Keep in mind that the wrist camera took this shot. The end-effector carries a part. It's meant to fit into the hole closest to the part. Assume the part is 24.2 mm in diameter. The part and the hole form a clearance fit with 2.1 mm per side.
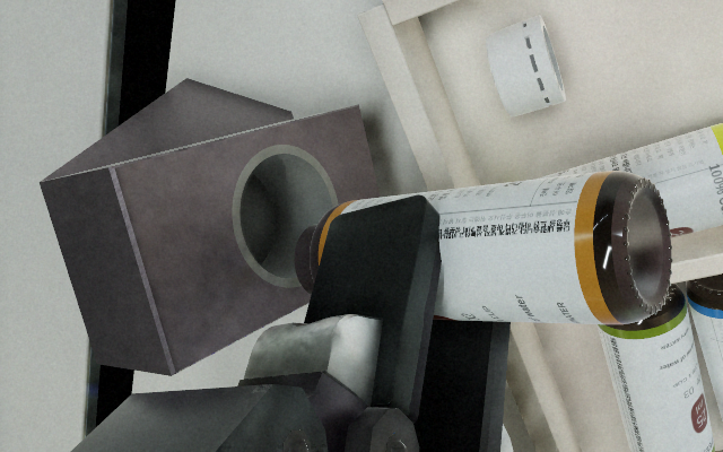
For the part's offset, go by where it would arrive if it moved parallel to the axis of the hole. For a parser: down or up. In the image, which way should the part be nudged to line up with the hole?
up
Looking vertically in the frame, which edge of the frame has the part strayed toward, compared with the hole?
The bottom edge
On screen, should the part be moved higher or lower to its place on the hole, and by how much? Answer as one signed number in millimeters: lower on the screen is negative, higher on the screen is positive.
+10.2 mm
